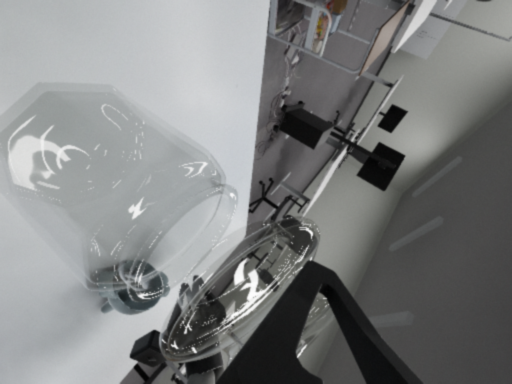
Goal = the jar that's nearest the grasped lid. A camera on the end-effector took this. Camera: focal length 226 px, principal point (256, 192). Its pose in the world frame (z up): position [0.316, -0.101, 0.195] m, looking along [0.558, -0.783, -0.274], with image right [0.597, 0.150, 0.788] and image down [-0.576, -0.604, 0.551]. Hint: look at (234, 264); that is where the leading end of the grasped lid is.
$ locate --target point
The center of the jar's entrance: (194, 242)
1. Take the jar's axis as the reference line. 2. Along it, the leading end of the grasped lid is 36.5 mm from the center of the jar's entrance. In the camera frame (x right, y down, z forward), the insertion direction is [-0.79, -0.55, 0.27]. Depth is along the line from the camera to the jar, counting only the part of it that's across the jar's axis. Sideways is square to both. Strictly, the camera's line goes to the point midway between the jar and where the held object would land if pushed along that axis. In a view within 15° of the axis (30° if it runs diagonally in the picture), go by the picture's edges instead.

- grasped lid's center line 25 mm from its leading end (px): (261, 301)
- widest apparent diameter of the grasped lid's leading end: 128 px
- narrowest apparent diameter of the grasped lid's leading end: 48 px
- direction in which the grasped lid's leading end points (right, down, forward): [-0.61, -0.59, 0.53]
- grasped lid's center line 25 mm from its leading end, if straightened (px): (269, 293)
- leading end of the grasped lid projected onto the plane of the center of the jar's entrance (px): (190, 227)

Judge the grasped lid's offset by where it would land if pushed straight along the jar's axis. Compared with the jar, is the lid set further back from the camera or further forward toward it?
Further forward

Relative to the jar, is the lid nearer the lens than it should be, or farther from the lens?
Nearer

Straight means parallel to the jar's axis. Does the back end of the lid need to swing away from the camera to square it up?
Yes

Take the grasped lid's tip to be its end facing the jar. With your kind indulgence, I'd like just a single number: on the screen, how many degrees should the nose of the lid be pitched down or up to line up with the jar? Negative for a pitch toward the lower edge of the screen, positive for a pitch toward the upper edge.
-13°

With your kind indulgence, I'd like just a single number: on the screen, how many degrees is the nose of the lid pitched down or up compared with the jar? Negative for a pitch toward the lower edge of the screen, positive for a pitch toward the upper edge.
+13°

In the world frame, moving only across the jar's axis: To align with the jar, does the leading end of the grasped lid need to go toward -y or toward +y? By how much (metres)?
0.0249 m -y

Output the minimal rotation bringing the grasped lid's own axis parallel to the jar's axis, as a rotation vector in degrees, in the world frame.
[9, 16, 0]

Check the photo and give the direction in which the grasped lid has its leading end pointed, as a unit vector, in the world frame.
[0.27, -0.15, -0.95]

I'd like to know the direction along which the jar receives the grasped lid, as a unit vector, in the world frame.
[0.00, 0.00, -1.00]

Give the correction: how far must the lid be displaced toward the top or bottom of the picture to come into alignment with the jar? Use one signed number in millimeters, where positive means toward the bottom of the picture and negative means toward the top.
+5.4 mm

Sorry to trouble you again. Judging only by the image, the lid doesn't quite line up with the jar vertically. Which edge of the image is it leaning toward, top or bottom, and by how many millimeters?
Top, 5.4 mm
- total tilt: 18 degrees
